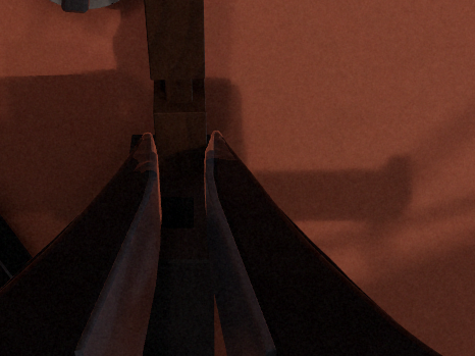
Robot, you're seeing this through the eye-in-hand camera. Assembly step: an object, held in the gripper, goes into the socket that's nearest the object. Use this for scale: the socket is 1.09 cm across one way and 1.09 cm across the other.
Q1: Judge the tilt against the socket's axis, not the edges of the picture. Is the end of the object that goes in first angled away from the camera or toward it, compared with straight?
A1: away

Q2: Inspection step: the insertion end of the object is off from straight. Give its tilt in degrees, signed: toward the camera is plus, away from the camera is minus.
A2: -18°

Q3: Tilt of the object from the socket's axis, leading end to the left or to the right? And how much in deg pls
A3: right, 1°

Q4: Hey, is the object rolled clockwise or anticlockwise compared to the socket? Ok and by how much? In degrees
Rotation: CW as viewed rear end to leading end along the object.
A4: anticlockwise, 1°

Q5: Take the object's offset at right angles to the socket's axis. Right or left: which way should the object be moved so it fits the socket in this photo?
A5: left

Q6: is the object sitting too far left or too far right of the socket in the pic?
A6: too far right

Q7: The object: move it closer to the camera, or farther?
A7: Farther
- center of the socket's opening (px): [169, 212]
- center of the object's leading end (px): [182, 156]
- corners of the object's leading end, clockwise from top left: [158, 137], [205, 136], [207, 175], [158, 176]
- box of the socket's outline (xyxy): [144, 197, 193, 228]
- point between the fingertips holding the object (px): [181, 137]
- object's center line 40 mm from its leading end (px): [175, 16]
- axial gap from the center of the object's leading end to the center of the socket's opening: 21.6 mm
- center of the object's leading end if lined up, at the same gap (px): [167, 131]
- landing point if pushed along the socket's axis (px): [184, 239]
